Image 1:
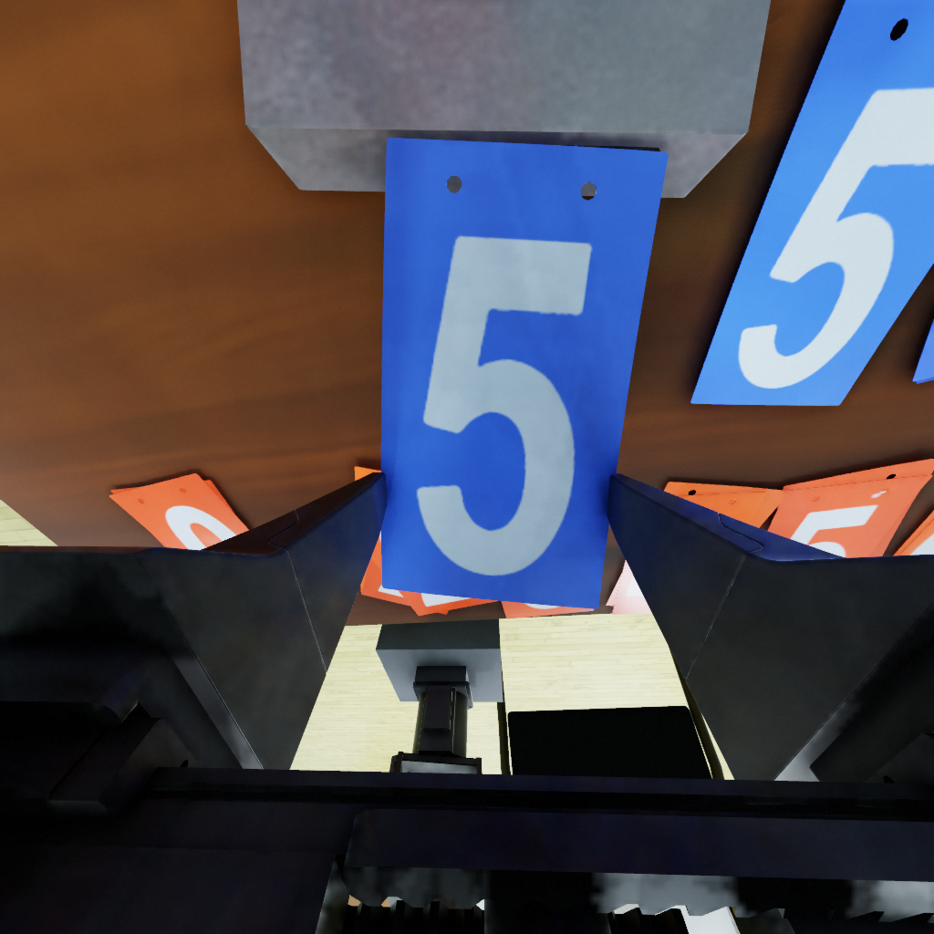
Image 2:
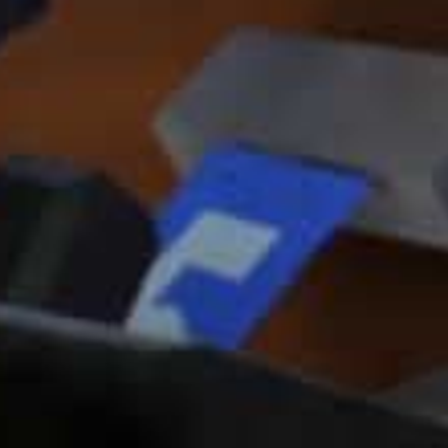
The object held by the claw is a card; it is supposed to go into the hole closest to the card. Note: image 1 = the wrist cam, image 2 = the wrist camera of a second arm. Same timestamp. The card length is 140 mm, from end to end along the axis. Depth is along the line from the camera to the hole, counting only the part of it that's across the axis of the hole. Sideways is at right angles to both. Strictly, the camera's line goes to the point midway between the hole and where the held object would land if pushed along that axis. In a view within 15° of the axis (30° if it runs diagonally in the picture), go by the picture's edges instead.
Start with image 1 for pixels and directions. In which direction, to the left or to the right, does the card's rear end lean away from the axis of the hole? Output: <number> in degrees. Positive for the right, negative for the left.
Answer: -1

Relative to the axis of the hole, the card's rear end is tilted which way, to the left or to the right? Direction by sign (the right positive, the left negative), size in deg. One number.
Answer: -1

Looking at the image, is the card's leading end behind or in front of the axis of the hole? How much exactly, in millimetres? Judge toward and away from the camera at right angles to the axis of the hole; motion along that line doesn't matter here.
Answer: in front, 5.8 mm

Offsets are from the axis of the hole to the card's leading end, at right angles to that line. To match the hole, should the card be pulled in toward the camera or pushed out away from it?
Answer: Pushed out

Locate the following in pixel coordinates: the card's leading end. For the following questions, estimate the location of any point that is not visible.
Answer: (525, 140)

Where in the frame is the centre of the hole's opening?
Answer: (522, 147)

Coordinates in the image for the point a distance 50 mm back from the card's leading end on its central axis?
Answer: (510, 331)

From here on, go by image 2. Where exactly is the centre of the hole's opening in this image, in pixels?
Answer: (303, 169)

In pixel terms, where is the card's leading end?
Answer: (290, 159)

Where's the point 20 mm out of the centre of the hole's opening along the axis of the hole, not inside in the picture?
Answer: (264, 217)

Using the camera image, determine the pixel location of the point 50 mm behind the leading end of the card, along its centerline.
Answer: (187, 284)

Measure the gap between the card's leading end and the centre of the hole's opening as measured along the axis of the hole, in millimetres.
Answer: 2.3 mm

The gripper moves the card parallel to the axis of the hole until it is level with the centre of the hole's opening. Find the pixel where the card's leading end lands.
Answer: (295, 154)

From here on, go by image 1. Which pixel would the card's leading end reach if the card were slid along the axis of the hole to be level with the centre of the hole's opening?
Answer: (525, 130)

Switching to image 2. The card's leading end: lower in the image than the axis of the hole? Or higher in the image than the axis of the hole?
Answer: higher

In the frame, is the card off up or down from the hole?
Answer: up
